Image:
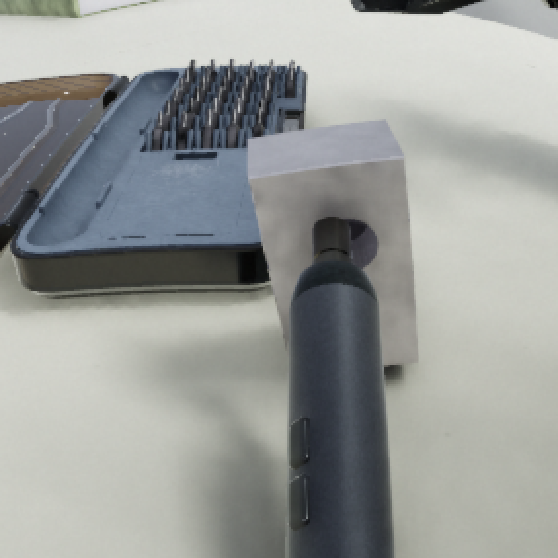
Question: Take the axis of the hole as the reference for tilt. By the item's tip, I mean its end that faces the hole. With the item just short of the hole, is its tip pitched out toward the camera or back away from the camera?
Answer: Out toward the camera

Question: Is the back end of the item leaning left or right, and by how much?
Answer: Left, 6°

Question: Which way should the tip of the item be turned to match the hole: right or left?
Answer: Left

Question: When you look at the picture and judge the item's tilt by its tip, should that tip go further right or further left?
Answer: The tip should go further left.

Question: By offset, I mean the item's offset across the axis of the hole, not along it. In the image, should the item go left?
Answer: No

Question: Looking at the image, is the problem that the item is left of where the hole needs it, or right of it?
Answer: It's left of it.

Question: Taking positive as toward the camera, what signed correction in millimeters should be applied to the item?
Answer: -5.7 mm

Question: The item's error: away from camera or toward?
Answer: Toward the camera.

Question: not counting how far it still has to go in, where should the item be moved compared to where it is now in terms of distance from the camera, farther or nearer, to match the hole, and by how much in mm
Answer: farther, 5.7 mm
